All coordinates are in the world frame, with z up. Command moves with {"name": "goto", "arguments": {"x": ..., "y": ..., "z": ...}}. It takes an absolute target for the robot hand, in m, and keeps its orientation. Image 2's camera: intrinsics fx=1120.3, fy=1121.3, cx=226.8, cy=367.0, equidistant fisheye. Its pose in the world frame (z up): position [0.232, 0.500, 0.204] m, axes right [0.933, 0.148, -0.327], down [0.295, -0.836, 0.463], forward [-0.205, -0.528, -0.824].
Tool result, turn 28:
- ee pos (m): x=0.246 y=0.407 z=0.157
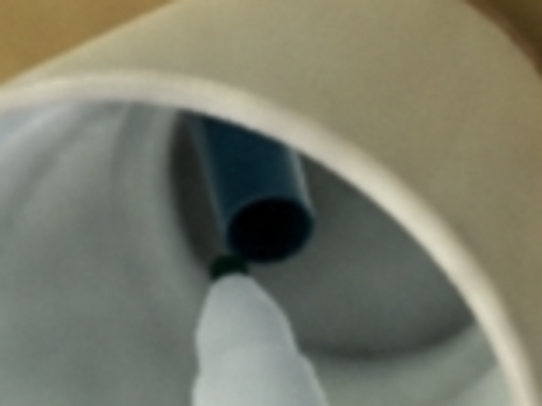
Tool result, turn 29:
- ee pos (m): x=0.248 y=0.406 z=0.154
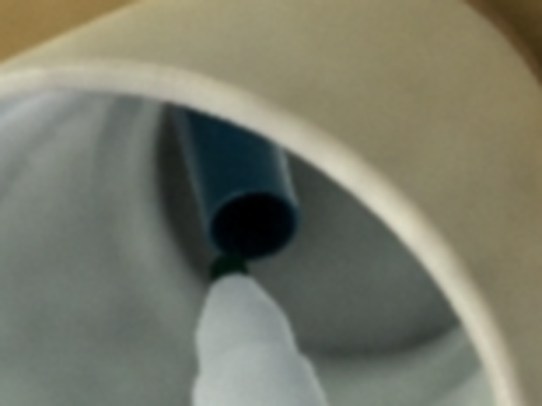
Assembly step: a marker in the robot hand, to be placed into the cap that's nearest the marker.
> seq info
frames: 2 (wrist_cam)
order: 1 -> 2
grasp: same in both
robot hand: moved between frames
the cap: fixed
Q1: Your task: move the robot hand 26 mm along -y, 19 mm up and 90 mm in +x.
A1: {"name": "goto", "arguments": {"x": 0.338, "y": 0.380, "z": 0.173}}
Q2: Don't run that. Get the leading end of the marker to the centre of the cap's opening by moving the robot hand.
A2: {"name": "goto", "arguments": {"x": 0.247, "y": 0.405, "z": 0.140}}
